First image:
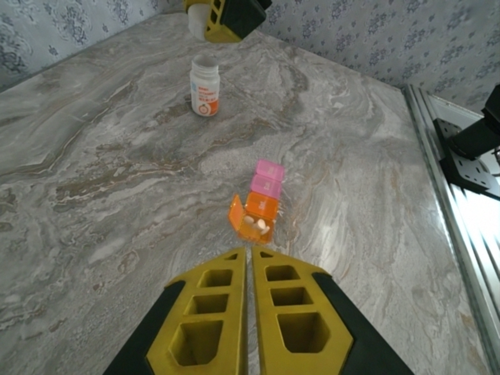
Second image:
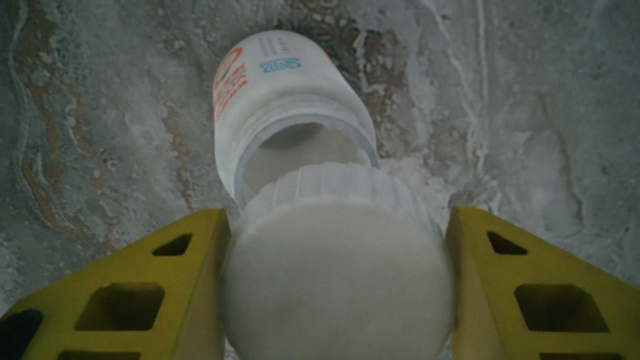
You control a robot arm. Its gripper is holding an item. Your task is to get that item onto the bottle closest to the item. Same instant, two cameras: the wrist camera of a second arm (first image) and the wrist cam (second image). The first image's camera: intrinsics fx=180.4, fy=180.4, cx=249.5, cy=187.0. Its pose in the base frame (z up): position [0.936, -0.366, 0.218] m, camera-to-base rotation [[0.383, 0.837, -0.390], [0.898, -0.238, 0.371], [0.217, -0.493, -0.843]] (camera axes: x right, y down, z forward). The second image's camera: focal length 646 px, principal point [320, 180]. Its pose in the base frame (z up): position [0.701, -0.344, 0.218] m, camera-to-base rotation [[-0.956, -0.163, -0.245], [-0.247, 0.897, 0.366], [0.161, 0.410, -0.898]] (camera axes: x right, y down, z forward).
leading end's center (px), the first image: [206, 29]
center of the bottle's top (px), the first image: [205, 60]
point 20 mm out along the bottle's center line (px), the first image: [205, 44]
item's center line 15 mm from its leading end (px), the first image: [206, 15]
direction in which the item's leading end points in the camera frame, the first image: [-0.26, 0.31, 0.91]
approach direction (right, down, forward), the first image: [-0.22, 0.49, 0.84]
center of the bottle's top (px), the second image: [308, 184]
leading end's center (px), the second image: [336, 264]
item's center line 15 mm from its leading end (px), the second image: [337, 305]
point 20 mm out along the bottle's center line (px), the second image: [322, 223]
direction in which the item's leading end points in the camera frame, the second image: [0.02, -0.34, 0.94]
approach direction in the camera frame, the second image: [-0.16, -0.41, 0.90]
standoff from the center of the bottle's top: 35.0 mm
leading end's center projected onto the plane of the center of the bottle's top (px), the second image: [309, 187]
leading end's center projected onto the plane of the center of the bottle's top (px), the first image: [205, 60]
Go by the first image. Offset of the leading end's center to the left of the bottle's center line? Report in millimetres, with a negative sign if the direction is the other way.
-0.6
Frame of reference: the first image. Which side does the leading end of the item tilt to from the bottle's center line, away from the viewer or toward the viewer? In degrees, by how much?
away, 11.4 degrees
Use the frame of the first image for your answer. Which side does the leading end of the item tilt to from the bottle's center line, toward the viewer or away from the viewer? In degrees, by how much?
away, 11.4 degrees
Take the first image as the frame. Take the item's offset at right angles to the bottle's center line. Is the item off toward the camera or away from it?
away
